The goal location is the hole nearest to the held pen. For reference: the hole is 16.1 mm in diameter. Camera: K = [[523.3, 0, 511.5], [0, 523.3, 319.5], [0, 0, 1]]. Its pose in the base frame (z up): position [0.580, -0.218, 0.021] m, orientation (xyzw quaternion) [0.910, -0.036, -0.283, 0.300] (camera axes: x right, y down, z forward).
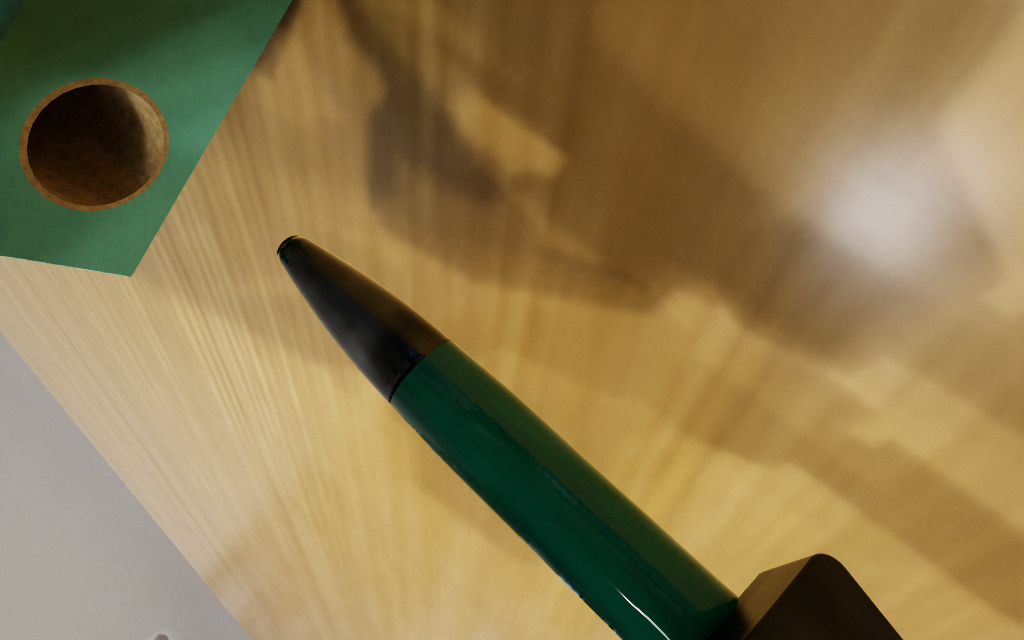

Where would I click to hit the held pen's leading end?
[287, 244]

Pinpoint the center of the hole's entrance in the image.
[102, 148]

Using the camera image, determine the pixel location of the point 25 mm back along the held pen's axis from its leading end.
[439, 389]

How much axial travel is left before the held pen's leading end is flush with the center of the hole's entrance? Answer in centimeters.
2.9 cm

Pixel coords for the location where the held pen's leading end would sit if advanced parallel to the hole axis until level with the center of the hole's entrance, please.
[113, 131]

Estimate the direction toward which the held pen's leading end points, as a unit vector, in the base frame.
[-0.79, 0.60, -0.13]

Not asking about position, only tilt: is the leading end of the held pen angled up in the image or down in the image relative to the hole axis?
Up

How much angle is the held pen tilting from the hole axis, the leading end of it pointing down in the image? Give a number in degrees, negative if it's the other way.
-9

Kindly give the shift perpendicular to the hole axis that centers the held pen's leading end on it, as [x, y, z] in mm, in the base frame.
[-0.9, -1.5, 2.0]

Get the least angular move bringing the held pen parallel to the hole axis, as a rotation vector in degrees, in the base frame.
[4, 6, 5]
